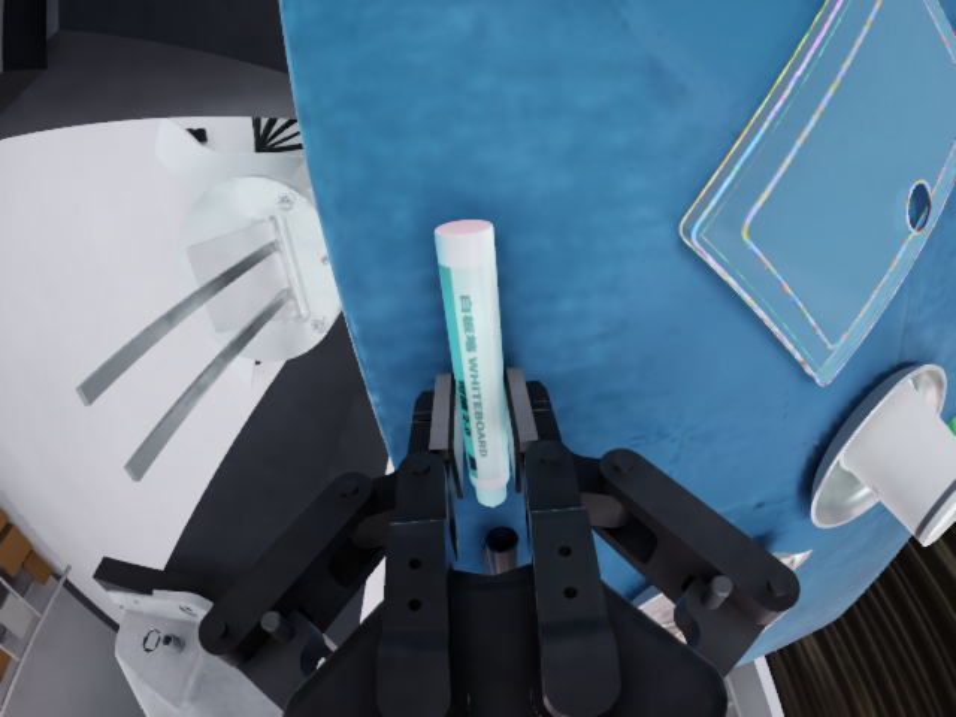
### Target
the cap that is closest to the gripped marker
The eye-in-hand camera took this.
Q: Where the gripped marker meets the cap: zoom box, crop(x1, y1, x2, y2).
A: crop(390, 410, 590, 610)
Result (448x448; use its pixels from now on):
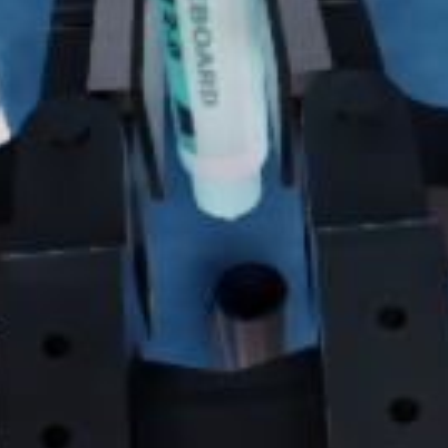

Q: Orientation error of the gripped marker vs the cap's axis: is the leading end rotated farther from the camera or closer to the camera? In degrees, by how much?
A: 3 deg farther

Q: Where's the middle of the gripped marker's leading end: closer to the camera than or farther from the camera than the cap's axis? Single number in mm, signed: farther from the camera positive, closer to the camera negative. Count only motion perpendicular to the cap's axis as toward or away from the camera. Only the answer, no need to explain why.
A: -2

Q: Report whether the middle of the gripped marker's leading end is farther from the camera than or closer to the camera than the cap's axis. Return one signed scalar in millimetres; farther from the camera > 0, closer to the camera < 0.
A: -2

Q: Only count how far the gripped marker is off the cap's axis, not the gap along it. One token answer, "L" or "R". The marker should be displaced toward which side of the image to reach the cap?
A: R

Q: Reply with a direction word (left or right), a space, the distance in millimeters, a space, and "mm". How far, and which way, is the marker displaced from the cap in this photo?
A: left 2 mm

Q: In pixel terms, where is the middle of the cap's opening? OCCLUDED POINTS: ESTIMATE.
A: (250, 290)

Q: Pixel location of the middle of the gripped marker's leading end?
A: (230, 215)

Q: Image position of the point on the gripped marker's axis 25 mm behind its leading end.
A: (221, 131)

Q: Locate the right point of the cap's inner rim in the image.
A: (282, 287)

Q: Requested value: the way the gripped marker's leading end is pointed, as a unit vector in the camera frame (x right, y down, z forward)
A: [0.09, 0.83, 0.54]

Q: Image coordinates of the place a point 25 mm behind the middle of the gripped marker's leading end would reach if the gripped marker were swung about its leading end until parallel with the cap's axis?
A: (220, 125)

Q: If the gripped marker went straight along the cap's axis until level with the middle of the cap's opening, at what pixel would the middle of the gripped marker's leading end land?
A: (240, 300)
